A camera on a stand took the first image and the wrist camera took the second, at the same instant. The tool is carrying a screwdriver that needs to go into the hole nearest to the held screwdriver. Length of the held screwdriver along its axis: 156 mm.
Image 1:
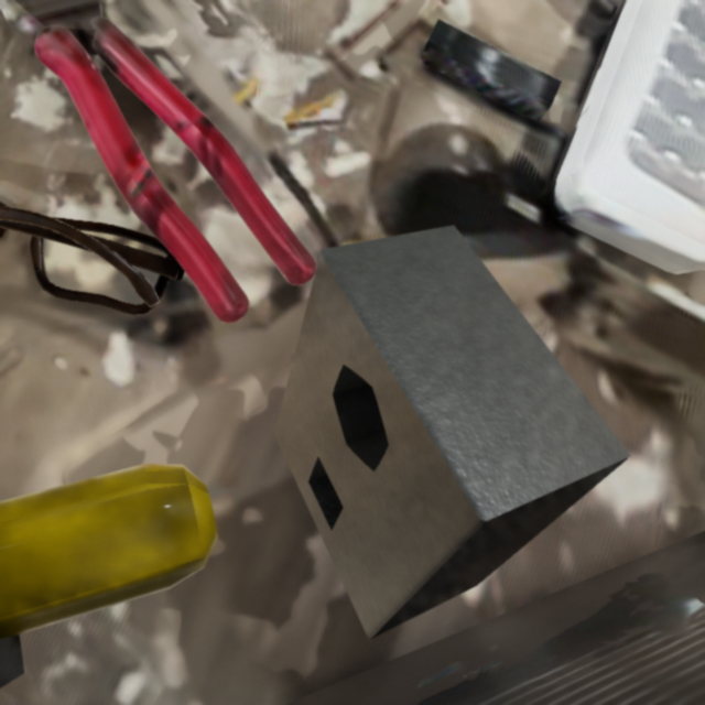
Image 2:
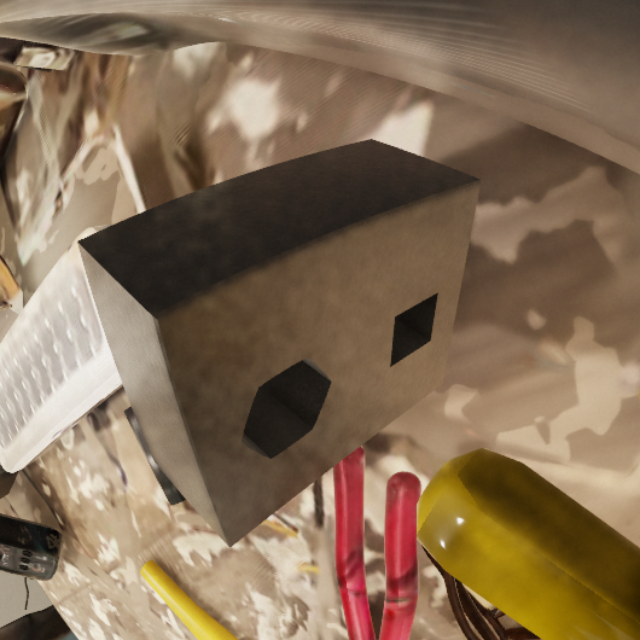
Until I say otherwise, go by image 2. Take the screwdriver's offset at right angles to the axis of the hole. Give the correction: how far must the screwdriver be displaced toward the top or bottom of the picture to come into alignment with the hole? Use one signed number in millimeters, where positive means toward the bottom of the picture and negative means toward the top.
+7.2 mm
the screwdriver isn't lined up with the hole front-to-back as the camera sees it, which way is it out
forward, toward the camera
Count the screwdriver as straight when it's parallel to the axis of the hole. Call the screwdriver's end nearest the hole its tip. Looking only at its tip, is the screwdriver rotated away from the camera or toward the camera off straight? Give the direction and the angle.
Toward the camera, 8°
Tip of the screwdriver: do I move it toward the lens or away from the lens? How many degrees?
Away from the lens, 8°
